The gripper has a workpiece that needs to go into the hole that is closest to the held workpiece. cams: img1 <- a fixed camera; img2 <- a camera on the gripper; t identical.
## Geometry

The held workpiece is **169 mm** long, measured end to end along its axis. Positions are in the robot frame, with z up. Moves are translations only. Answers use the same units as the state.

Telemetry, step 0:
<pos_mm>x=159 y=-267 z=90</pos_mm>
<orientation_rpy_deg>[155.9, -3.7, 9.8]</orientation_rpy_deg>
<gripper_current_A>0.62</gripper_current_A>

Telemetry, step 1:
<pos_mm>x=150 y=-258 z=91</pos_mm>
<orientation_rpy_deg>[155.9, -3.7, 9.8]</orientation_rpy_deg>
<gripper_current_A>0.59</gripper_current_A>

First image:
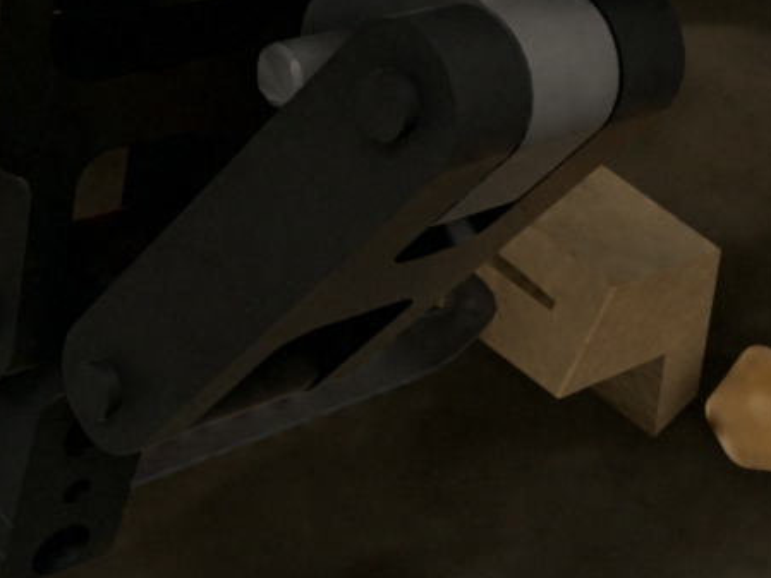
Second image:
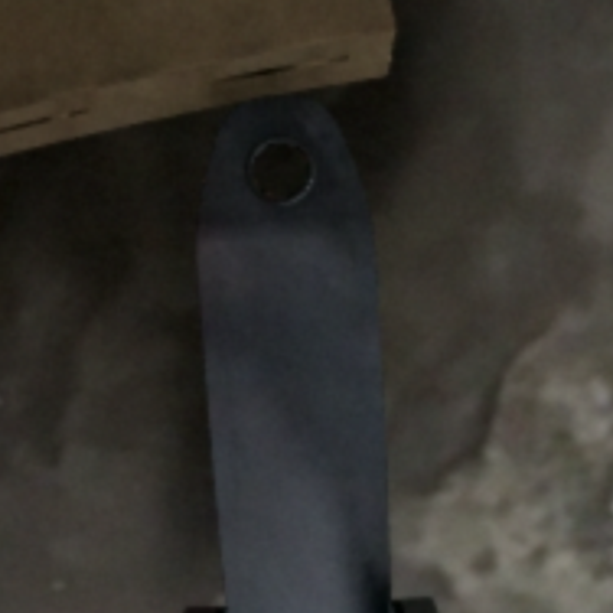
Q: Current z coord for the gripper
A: 91 mm
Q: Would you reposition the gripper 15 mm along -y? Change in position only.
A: x=0 y=-15 z=0
